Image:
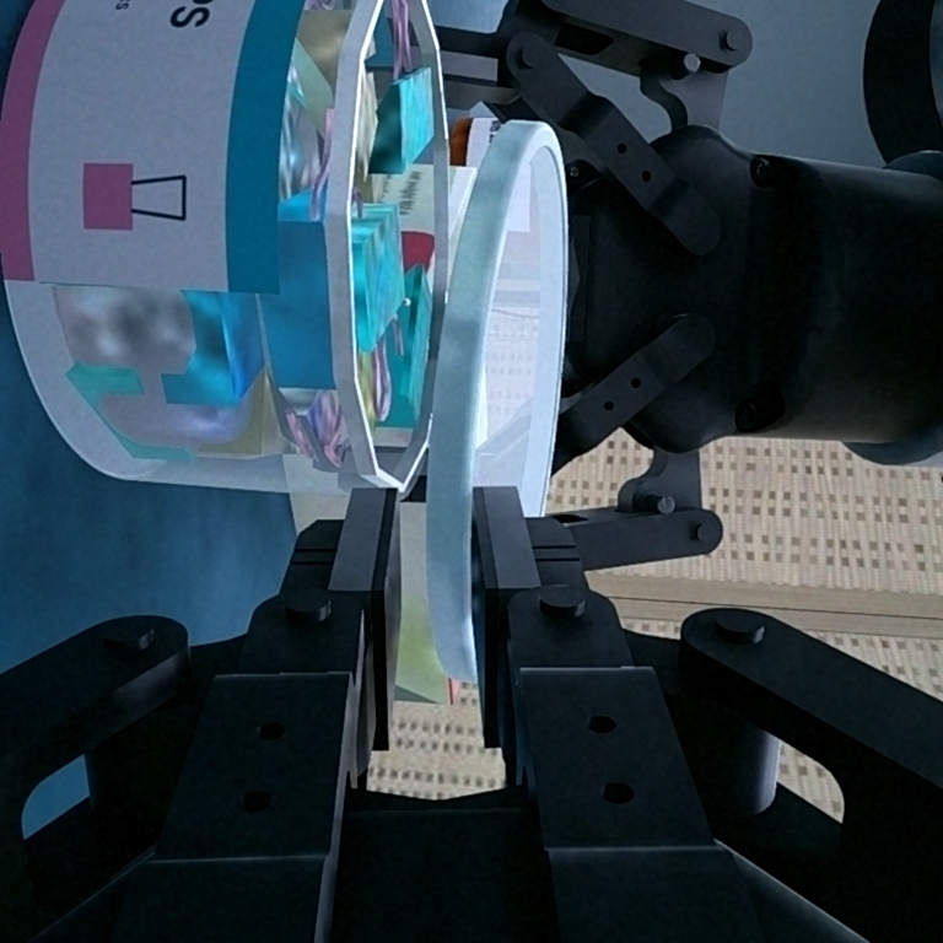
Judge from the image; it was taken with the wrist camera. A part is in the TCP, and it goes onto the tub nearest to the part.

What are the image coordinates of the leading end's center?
[495, 406]
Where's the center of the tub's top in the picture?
[411, 242]
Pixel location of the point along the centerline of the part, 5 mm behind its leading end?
[521, 408]
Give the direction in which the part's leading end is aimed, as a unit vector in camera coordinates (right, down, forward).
[-0.98, -0.11, 0.19]
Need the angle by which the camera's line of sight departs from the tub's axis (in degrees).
78.6
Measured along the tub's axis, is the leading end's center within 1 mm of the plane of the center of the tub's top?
no
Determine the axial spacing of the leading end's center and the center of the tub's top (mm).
17.5
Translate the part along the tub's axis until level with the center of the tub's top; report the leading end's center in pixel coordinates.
[404, 401]
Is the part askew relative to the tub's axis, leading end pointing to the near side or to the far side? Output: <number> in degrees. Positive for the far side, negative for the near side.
3.6
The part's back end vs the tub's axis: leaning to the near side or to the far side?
near side
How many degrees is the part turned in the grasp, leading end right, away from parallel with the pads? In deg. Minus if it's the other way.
-75.3
